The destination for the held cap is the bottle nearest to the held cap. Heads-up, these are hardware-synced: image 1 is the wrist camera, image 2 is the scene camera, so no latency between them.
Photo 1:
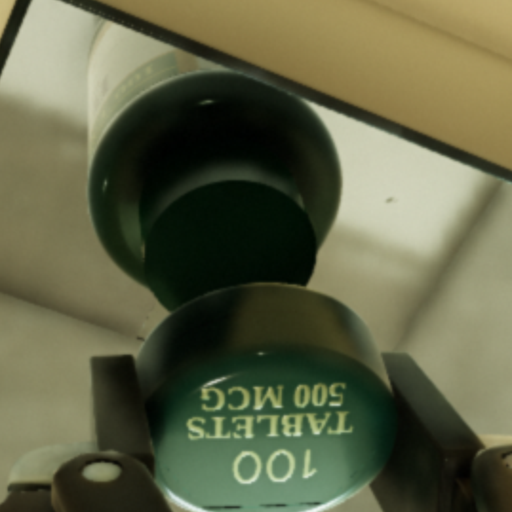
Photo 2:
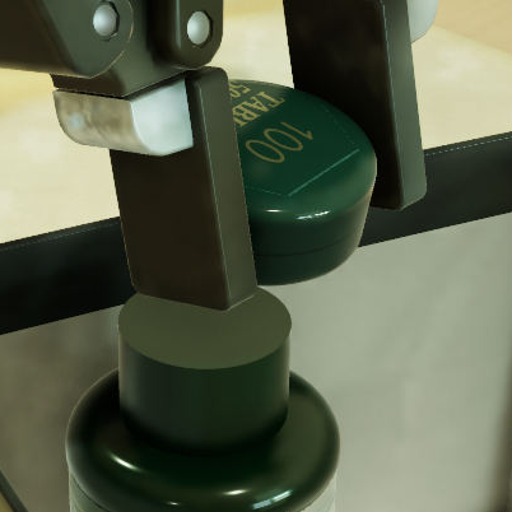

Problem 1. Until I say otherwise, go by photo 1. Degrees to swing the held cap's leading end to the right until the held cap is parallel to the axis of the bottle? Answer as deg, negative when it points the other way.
-3

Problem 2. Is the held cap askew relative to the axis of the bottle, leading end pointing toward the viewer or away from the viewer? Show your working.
Leading end at [255, 372]
10 mm back along its center line: [263, 420]
If it were straight, that would be at [264, 412]
The difference has a component of 7.9 px away from the viewer
At about 5.15 px/mm, that's 7.9 / 5.15 = 1.5 mm
Its rear end leans asin(1.5 / 10) = 9° that way, so its leading end points toward the viewer
Answer: toward

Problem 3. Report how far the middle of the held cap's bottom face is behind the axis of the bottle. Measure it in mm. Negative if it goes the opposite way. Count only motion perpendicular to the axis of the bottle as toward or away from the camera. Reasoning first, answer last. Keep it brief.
Photo 1: leading end at [255, 372], bottle at [230, 257]
Photo 2: leading end at [246, 215], bottle at [204, 320]
Let g be the gap along the axis, d the offset away from photo 1's camera, and s the offset to the right in photo 1
s ≈ -0.3 mm
In photo 1 it looks 18.8 mm out along the axis: 0.52 g + 0.86 d = 18.8
In photo 2 it looks 17.8 mm out along the axis: 0.84 g - 0.24 d + 0.48 s = 17.8
Solving: g = 23.5 mm, d = 7.6 mm
Answer: 7.6
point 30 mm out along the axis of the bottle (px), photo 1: [254, 358]
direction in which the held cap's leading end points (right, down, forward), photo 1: [-0.02, -0.61, 0.79]
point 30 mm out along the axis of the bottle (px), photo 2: [206, 170]
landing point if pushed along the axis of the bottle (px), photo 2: [243, 332]
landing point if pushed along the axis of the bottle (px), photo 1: [236, 294]
